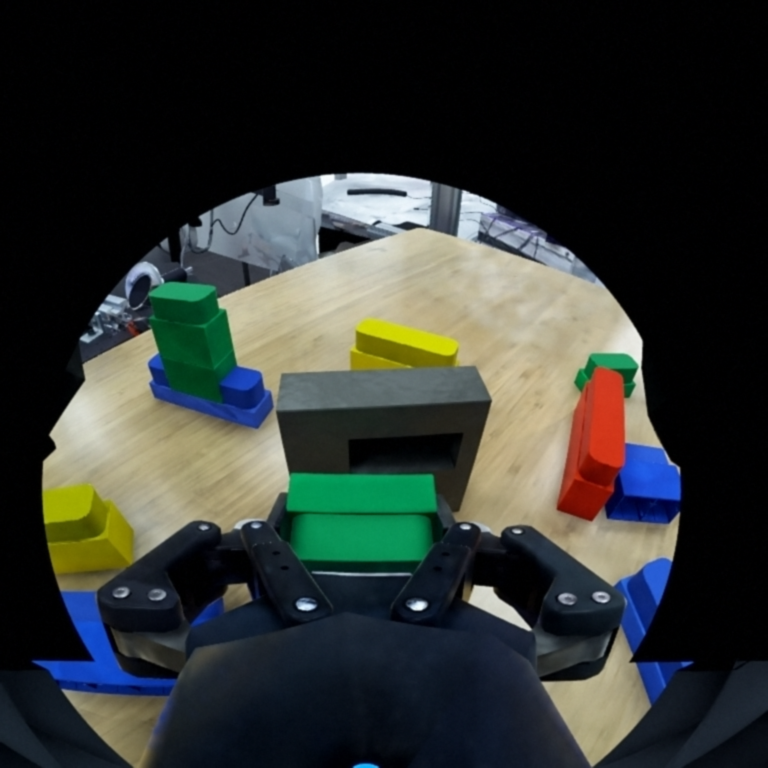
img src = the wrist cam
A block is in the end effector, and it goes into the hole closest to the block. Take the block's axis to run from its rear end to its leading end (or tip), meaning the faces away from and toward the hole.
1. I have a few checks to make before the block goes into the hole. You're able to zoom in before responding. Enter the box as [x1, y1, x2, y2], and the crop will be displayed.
[160, 250, 600, 690]
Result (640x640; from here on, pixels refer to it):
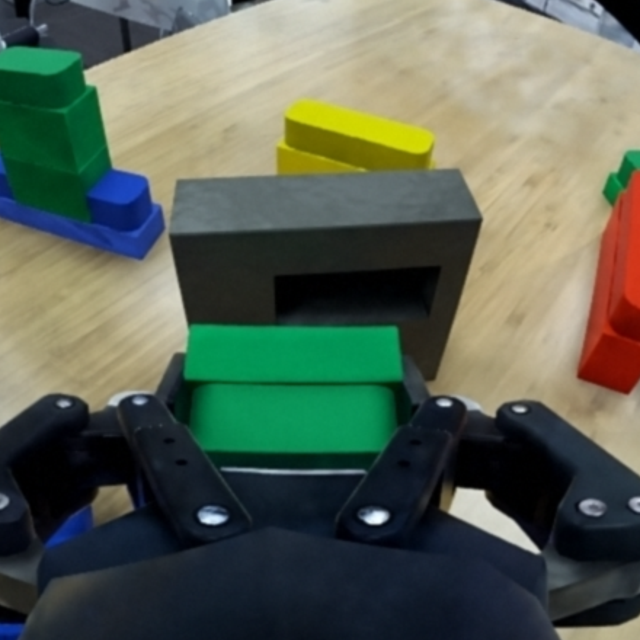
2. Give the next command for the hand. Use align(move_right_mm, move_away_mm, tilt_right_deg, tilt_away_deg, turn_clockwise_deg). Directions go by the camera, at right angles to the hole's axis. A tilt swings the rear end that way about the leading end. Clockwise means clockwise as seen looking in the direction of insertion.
align(24.6, 21.3, 5, -6, 0)
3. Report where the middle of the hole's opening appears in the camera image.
(356, 299)
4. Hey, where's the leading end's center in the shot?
(293, 351)
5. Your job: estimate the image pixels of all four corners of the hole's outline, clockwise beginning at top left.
(273, 275), (441, 265), (428, 318), (276, 329)
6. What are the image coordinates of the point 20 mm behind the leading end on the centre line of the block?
(293, 408)
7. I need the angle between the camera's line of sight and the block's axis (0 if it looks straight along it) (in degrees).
60.7
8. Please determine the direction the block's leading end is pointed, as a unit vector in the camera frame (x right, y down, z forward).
[-0.03, -0.71, 0.71]
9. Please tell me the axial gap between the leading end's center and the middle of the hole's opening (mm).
36.3
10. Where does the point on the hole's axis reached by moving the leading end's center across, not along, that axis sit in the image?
(372, 375)
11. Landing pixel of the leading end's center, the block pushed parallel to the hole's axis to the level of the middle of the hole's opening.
(286, 271)
